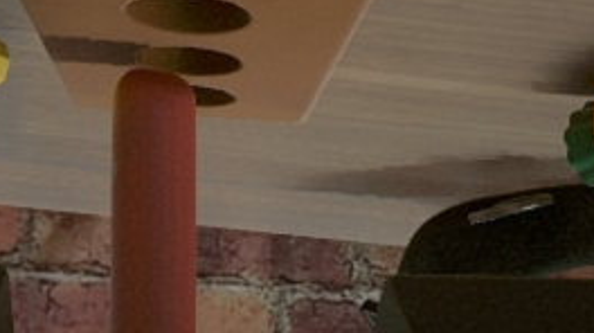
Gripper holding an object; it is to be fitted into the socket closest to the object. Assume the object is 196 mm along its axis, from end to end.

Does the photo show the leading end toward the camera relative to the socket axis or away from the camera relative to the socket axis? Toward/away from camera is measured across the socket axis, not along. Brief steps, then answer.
Leading end at [154, 72], socket at [187, 61]
Gap along the axis ≈ 3.2 mm
Pushed straight in, it lands at [155, 55]
Its miss has a component of 4.1 px toward the camera
Scale that way ≈ 1.47 px/mm
Offset = 4.1 / 1.47 = 2.8 mm
=> Toward
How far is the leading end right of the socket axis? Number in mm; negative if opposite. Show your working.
Leading end at [154, 72], socket at [187, 61]
Gap along the axis ≈ 3.2 mm
Pushed straight in, it lands at [155, 55]
Its miss has a component of 32.5 px left
Scale that way ≈ 5.43 px/mm
Offset = 32.5 / 5.43 = 6.0 mm
=> -6.0
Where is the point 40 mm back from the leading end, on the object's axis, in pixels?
[134, 308]
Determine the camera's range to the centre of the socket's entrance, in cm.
17.3 cm
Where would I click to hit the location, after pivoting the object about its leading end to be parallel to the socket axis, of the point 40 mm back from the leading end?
[136, 308]
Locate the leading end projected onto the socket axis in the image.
[186, 78]
